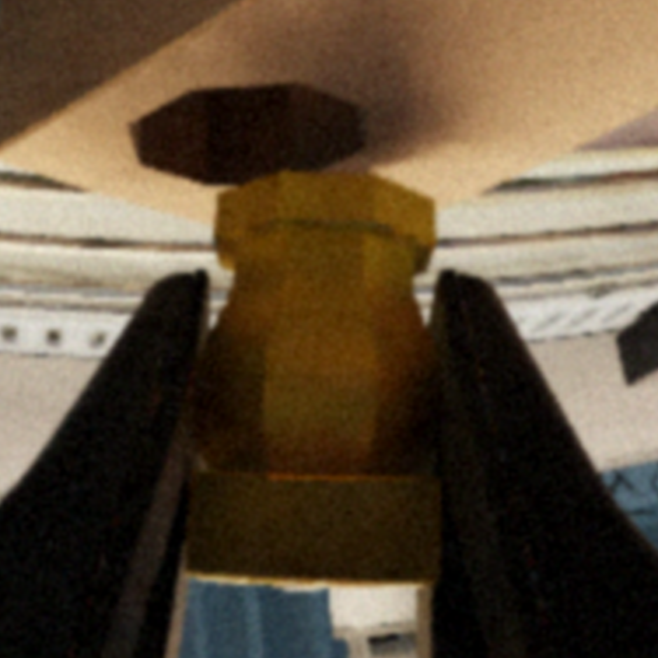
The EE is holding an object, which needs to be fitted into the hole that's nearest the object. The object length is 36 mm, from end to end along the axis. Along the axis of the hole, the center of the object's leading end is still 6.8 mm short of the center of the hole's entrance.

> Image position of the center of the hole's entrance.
(249, 140)
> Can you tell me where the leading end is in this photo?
(325, 211)
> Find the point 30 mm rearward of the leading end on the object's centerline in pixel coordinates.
(313, 520)
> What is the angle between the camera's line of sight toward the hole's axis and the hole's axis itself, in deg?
64.7 deg
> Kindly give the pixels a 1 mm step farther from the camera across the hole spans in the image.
4.4
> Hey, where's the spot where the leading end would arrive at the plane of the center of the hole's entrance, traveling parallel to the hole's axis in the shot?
(318, 149)
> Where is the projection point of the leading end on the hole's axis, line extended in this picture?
(254, 204)
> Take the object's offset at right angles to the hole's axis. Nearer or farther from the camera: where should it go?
nearer
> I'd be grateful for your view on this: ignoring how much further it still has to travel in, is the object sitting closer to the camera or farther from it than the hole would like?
farther
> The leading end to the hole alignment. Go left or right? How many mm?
Left, 7 mm
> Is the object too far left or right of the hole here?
right
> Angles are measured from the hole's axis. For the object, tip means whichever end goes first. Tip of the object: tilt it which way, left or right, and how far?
7.3° to the left
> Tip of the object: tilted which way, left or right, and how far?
7.3° to the right
